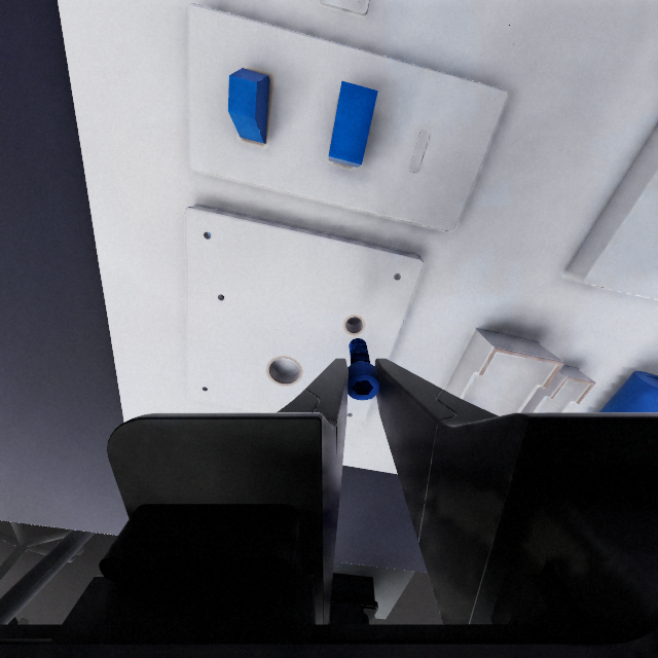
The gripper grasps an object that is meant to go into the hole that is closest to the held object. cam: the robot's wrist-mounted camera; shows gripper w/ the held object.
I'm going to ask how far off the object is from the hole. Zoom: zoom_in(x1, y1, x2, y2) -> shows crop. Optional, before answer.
zoom_in(300, 270, 420, 390)
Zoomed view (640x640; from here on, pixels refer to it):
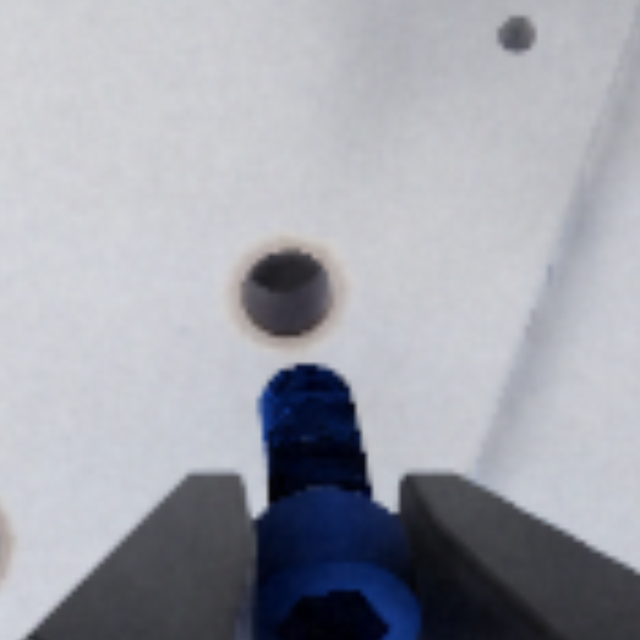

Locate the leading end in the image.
(305, 400)

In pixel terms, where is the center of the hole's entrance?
(287, 294)

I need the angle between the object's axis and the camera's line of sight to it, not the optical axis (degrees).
33 degrees

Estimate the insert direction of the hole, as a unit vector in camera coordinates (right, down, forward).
[0.02, -0.46, 0.89]

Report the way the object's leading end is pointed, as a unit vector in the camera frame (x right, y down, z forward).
[0.02, -0.50, 0.87]

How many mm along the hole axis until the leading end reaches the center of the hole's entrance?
23 mm

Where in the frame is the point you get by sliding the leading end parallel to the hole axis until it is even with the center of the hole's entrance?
(289, 278)

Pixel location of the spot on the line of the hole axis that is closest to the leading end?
(302, 418)

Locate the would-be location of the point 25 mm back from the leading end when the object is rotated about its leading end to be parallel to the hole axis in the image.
(329, 586)
